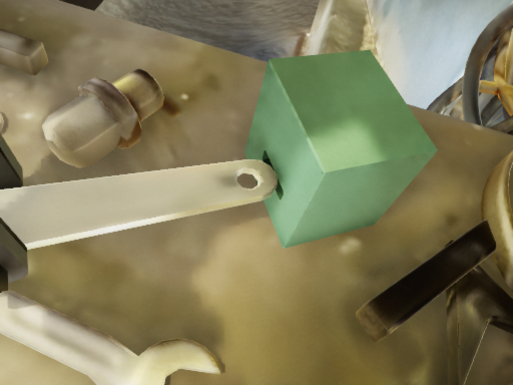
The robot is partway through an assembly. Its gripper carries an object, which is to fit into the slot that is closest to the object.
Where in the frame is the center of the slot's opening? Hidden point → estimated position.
(272, 174)

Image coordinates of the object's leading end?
(276, 176)

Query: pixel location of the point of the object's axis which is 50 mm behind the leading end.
(117, 202)

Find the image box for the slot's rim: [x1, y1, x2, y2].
[262, 148, 284, 201]

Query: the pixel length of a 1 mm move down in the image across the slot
2.9

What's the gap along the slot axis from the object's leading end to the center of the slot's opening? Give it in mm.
1 mm

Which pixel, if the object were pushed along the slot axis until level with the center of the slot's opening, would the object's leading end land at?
(279, 175)

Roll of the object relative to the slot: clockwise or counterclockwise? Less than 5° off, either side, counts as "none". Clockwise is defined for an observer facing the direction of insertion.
none

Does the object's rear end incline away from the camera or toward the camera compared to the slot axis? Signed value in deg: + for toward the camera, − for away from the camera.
-1

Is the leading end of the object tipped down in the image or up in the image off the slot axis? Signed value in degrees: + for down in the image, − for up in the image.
1

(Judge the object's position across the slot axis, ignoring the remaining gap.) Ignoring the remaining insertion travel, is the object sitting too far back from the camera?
No.

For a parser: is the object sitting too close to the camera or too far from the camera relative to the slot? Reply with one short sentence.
It is too close to the camera.
